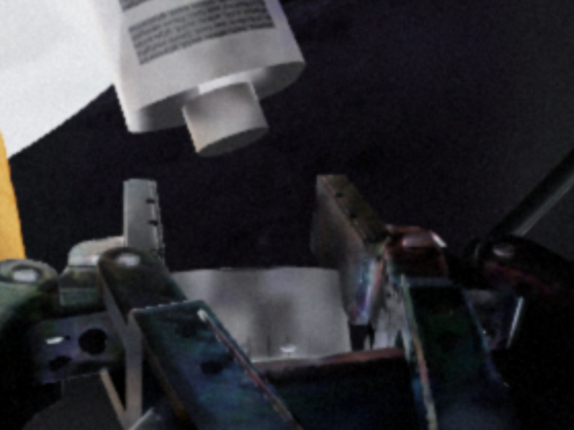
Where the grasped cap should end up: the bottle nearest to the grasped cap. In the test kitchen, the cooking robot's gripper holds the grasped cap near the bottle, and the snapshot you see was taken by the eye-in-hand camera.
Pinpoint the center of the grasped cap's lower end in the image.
(243, 284)

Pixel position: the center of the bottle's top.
(233, 142)

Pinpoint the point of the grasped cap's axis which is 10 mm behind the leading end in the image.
(245, 325)

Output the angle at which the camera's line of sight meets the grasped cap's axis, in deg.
75.1

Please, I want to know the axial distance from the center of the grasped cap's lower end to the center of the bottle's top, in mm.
32.6

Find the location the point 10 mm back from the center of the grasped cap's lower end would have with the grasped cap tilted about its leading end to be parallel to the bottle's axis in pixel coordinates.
(257, 324)

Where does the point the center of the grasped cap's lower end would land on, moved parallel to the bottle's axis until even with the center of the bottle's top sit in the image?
(199, 157)

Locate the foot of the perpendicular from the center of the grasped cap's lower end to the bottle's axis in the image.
(280, 271)

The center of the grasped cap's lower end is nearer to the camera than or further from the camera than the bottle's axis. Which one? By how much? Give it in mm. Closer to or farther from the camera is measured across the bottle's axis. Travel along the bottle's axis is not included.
Hard to tell from this view: probably between 4.0 mm nearer and 6.0 mm further. A closer look or another angle would help.

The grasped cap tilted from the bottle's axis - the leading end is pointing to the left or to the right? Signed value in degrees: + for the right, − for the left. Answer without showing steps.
14.4

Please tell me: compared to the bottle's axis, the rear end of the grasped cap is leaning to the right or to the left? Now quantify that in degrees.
14.4° left

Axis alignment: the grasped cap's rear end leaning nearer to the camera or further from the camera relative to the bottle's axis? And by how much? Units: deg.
15.6° nearer

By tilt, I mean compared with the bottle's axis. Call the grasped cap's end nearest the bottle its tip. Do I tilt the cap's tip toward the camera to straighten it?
Yes.

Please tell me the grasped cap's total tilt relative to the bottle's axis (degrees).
21.1

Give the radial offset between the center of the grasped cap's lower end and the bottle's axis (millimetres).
9.5
